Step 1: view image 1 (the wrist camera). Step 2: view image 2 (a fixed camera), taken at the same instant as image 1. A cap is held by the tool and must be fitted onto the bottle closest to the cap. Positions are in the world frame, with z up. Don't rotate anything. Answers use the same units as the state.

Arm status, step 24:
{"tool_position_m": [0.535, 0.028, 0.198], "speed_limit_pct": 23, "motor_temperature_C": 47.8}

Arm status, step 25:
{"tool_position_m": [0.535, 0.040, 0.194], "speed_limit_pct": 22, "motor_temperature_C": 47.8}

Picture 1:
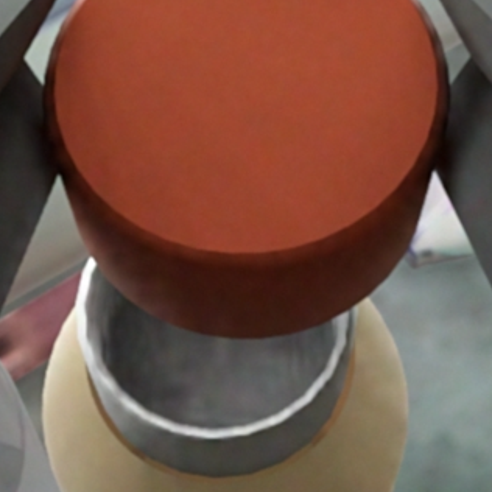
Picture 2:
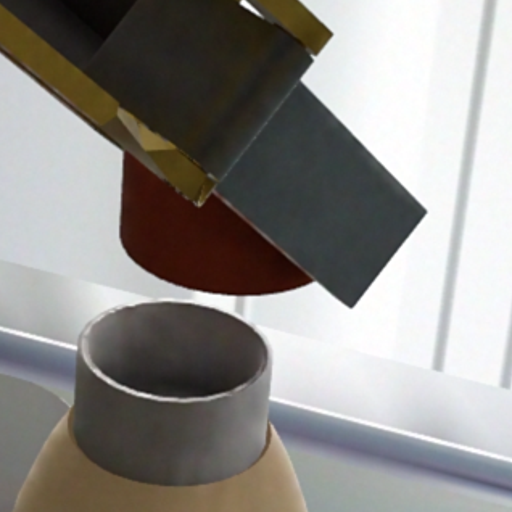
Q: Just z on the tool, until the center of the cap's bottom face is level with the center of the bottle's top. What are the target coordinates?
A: [0.535, 0.040, 0.171]
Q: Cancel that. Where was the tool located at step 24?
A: [0.535, 0.028, 0.198]
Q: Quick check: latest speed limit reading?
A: 22%
